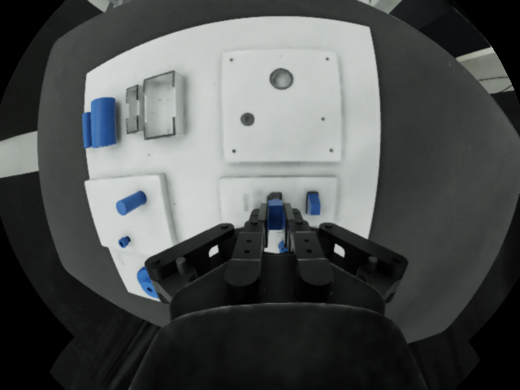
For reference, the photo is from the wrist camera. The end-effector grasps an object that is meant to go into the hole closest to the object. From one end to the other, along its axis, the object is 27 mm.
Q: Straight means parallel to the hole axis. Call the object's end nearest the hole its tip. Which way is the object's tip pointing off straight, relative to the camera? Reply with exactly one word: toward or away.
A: away
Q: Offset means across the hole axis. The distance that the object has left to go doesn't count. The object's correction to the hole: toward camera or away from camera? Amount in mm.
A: Toward camera, 2.4 mm.
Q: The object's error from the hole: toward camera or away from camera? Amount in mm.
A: Away from camera, 2.4 mm.
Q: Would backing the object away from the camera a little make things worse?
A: Yes
